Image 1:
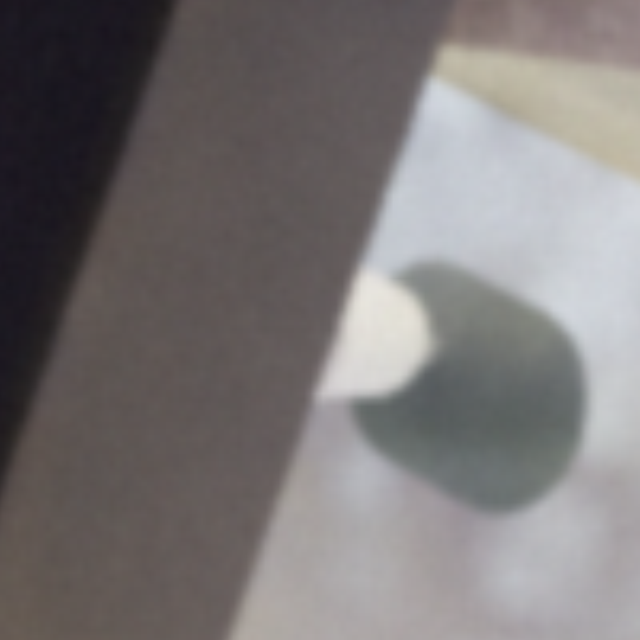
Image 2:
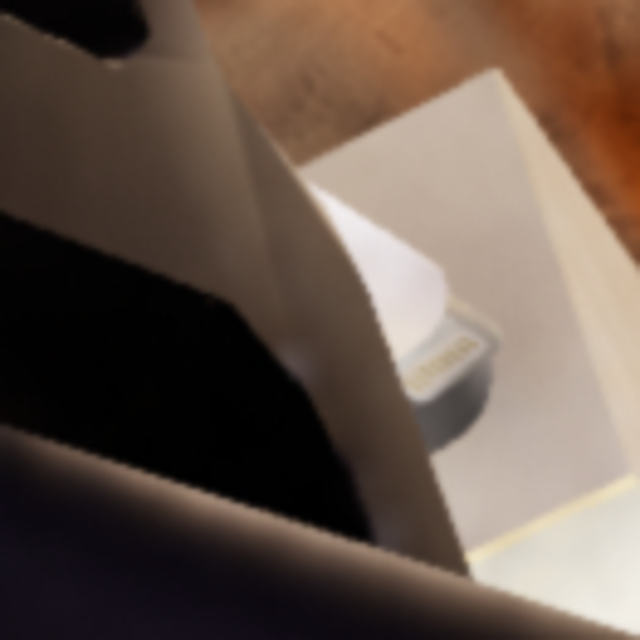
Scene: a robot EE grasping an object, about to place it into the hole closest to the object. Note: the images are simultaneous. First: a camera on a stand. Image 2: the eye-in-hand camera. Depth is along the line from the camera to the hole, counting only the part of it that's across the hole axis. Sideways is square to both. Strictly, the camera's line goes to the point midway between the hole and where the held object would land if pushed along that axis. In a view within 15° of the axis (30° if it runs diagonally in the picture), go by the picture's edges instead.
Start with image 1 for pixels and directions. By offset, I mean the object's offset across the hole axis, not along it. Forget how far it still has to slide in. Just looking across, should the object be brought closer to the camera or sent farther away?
closer

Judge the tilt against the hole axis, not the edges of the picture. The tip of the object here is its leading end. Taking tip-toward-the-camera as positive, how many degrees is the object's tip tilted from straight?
-15 degrees

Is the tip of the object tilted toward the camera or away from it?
away
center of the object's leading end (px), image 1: (381, 322)
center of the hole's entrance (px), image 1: (464, 386)
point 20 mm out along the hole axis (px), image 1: (221, 388)
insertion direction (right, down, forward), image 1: [0.58, 0.04, 0.81]
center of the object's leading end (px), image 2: (463, 369)
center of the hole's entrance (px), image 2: (388, 402)
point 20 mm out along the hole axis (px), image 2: (215, 180)
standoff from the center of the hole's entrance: 1 mm
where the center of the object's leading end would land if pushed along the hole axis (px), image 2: (468, 375)
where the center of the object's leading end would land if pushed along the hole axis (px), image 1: (387, 322)
